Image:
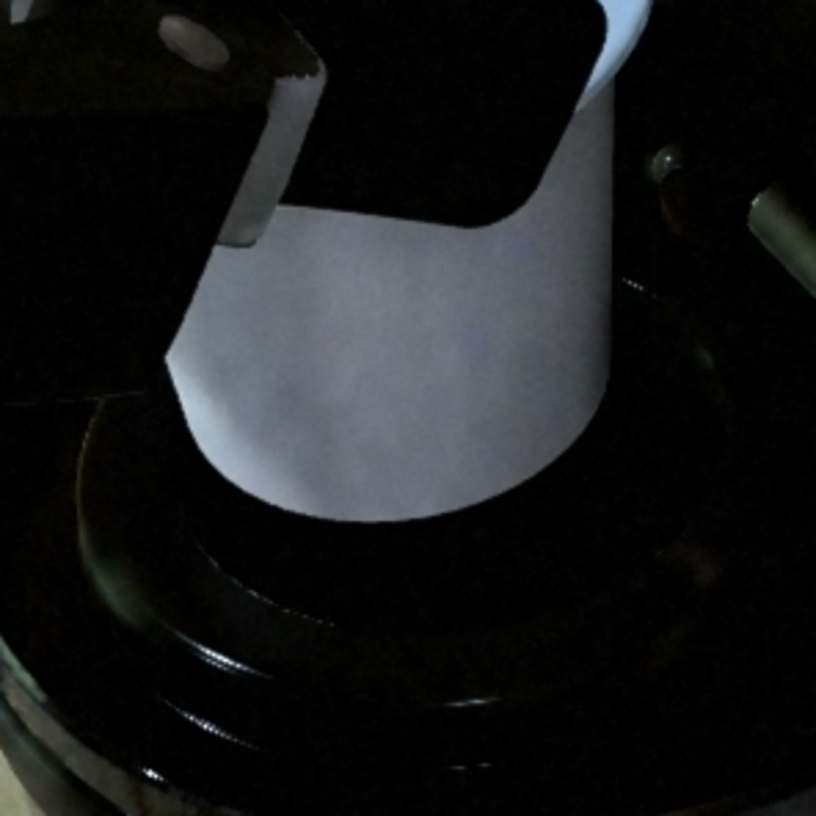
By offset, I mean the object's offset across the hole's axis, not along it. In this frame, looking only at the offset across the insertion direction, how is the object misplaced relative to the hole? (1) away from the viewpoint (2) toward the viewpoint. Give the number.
1
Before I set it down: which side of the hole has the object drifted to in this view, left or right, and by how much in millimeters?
Left, 4 millimeters
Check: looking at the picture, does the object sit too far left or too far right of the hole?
Too far left
